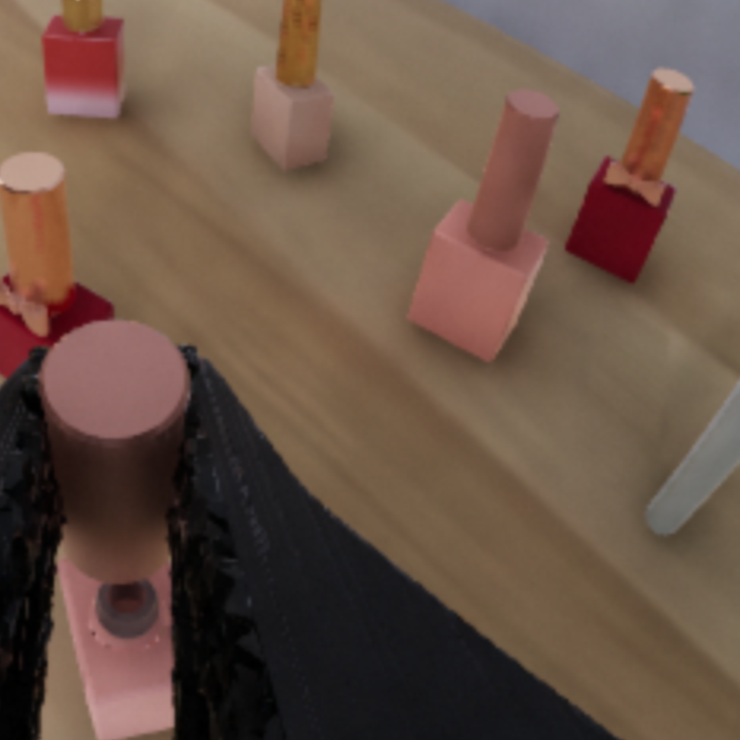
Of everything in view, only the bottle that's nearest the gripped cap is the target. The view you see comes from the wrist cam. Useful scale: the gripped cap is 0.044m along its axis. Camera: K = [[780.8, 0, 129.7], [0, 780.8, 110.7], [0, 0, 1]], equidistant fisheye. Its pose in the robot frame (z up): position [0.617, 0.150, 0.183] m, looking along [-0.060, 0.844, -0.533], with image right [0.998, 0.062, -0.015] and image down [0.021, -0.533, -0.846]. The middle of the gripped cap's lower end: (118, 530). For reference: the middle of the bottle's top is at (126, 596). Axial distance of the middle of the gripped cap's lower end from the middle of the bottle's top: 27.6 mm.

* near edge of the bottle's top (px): (128, 622)
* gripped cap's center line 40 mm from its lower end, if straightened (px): (108, 362)
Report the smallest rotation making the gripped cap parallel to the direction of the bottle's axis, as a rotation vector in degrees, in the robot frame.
[-6, -1, 0]
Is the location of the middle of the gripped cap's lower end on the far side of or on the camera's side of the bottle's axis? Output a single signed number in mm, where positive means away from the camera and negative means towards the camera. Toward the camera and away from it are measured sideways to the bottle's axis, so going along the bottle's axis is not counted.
0
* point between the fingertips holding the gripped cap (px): (119, 388)
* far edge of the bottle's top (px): (125, 570)
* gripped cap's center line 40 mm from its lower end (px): (114, 396)
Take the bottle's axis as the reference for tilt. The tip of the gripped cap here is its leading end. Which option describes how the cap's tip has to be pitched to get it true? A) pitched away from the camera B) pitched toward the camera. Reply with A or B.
B
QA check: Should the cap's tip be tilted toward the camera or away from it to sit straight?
The tip should be tilted 6° toward the camera.
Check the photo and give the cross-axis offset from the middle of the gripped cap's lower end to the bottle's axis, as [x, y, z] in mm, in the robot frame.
[0.7, 0.4, 0.0]
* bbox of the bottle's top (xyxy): [97, 571, 156, 622]
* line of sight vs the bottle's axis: 22°
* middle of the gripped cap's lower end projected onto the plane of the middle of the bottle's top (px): (122, 597)
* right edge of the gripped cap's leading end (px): (177, 526)
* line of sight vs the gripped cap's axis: 21°
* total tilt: 6°
